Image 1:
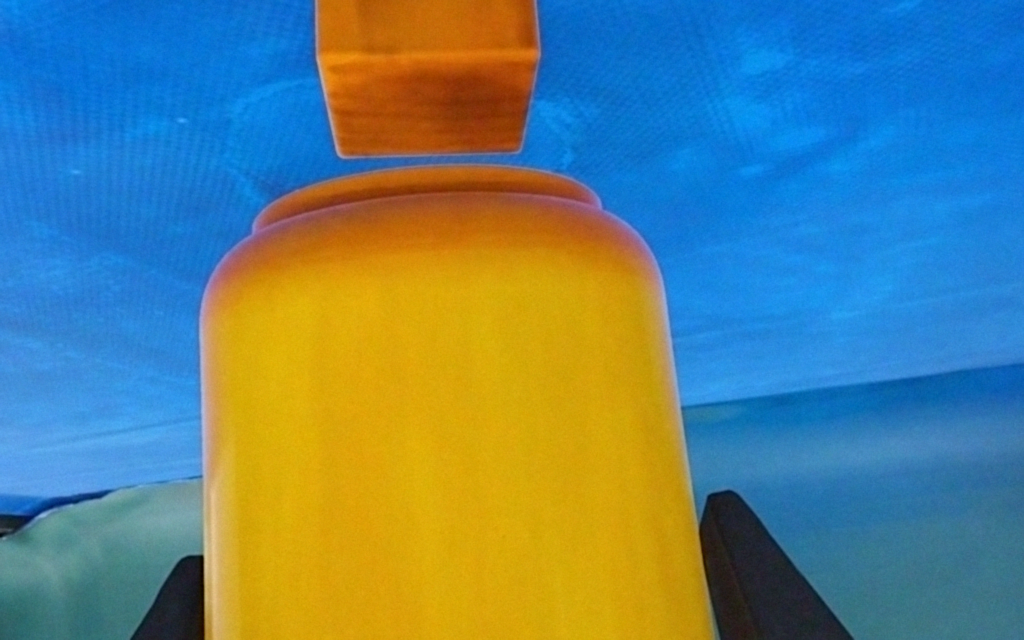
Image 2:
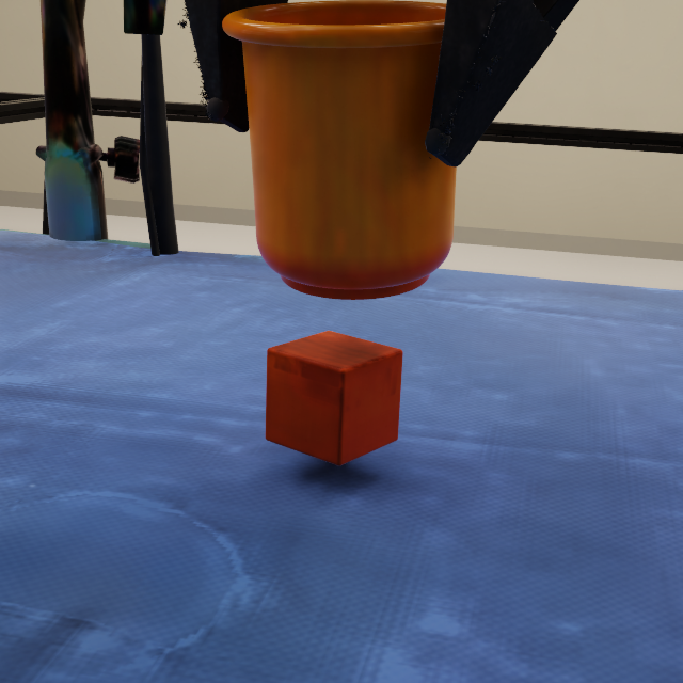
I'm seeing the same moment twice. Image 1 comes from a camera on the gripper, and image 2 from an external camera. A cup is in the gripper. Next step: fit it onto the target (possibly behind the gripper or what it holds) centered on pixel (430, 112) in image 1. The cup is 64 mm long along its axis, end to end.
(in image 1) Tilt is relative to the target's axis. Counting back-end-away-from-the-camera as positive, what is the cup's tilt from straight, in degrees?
7 degrees
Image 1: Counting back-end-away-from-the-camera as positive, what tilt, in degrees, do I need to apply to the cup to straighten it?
-7 degrees
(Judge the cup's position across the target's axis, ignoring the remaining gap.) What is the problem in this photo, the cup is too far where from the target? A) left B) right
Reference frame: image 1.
A
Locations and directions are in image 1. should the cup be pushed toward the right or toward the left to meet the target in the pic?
toward the right
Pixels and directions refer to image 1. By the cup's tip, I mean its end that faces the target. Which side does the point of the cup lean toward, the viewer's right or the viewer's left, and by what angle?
The viewer's left, 2°
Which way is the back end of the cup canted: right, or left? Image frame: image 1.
It's canted right.
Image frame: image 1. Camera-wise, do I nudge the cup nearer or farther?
farther
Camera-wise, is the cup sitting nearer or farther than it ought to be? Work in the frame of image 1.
nearer
